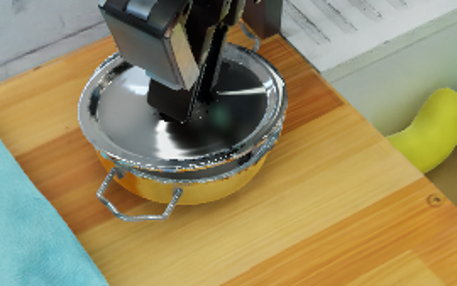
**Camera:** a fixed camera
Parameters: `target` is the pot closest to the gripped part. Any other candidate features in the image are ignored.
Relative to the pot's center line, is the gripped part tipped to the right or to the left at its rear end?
Left
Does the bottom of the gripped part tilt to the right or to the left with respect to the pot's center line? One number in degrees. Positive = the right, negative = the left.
+7
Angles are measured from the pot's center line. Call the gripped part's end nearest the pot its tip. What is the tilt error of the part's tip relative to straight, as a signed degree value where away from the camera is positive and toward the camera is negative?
-8°
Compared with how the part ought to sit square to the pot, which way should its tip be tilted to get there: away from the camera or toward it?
Away from the camera
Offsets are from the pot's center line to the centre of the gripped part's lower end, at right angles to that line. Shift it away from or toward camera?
Away
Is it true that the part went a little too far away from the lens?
No
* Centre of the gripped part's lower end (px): (182, 105)
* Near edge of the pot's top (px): (179, 183)
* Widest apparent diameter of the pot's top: 204 px
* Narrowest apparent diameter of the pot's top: 148 px
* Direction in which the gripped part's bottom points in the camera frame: [0.12, 0.72, 0.68]
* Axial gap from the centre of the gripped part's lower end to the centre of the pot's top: 11 mm
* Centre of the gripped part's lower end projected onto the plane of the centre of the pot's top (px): (181, 121)
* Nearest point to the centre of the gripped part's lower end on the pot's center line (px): (183, 88)
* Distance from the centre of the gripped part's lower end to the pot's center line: 11 mm
